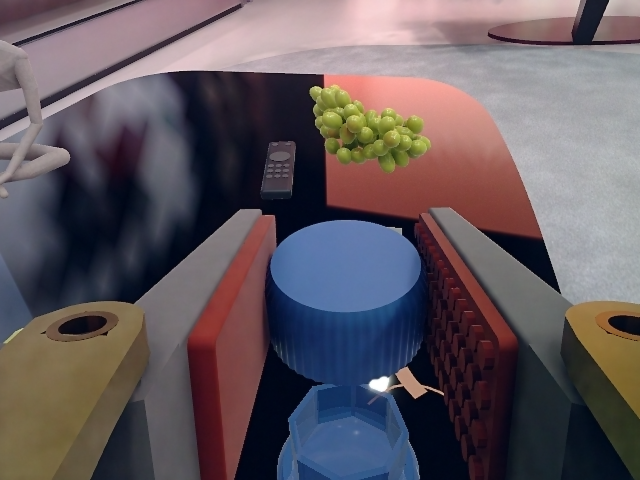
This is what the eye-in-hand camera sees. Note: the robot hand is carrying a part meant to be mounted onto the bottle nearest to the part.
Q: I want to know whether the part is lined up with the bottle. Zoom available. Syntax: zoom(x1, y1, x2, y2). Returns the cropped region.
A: zoom(200, 180, 500, 480)
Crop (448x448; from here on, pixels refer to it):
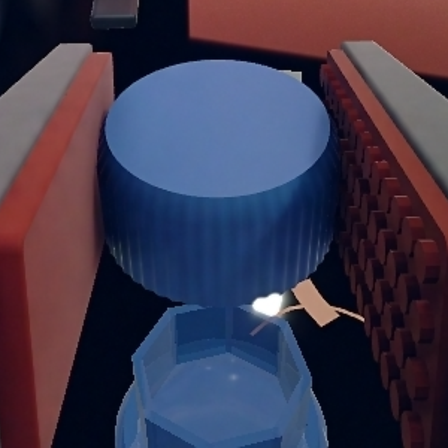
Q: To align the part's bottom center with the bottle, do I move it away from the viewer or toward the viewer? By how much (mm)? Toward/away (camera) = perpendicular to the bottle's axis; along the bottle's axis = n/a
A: Toward, 9.1 mm
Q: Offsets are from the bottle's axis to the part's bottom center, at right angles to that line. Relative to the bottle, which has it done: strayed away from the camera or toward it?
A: away
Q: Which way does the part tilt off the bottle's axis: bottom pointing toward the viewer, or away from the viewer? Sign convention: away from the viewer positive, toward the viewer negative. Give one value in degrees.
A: -1
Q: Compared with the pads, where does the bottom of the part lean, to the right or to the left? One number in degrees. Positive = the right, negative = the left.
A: 1
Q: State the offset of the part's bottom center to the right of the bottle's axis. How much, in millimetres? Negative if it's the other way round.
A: -0.3
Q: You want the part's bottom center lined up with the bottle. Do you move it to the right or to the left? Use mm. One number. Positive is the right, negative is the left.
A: 0.3
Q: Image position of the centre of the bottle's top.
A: (220, 367)
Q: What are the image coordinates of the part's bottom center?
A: (217, 216)
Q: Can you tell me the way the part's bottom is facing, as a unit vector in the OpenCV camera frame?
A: [0.04, 0.82, 0.58]
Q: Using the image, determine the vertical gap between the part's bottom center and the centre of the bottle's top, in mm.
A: 20.2 mm
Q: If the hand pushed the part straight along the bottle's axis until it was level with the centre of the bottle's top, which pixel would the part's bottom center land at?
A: (218, 313)
